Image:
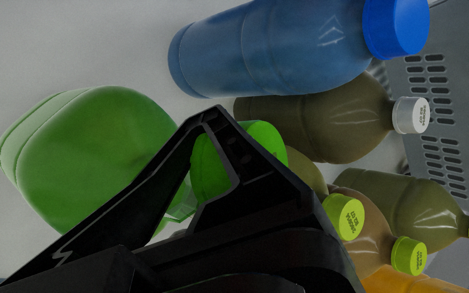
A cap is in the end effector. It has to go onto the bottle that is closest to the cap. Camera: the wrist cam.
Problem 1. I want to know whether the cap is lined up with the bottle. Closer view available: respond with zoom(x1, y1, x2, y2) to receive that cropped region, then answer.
zoom(110, 50, 300, 240)
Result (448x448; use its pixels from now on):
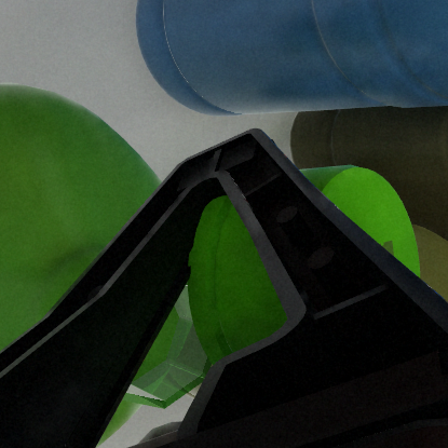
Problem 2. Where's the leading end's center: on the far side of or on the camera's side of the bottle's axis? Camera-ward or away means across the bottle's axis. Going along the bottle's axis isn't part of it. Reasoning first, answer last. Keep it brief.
Leading end at (265, 280), bottle at (161, 339)
Gap along the axis ≈ 34.4 mm
Pushed straight on, it lands at (154, 256)
Its miss has a component of 31.9 px towards the camera
Scale that way ≈ 4.89 px/mm
Offset = 31.9 / 4.89 = 6.5 mm
Answer: camera's side
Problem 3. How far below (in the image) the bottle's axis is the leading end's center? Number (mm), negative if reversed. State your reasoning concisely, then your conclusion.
Leading end at (265, 280), bottle at (161, 339)
Gap along the axis ≈ 34.4 mm
Pushed straight on, it lands at (154, 256)
Its miss has a component of 77.5 px up in the image
Scale that way ≈ 5.62 px/mm
Offset = 77.5 / 5.62 = 13.8 mm
Answer: -13.8
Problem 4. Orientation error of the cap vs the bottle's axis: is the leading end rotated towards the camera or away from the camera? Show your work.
Leading end at (265, 280)
10 mm back along its center line: (320, 278)
If it were straight, that would be at (306, 289)
The difference has a component of 12.7 px away from the camera
At about 5.63 px/mm, that's 12.7 / 5.63 = 2.3 mm
Its tail end leans asin(2.3 / 10) = 13° that way, so its leading end points towards the camera
Answer: towards
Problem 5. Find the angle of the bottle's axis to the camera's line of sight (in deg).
31 degrees
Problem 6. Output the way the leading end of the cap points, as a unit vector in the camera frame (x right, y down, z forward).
[-0.80, 0.06, 0.60]
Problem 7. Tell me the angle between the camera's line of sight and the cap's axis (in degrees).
51 degrees
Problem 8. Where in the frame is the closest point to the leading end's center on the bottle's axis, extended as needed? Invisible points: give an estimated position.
(272, 380)
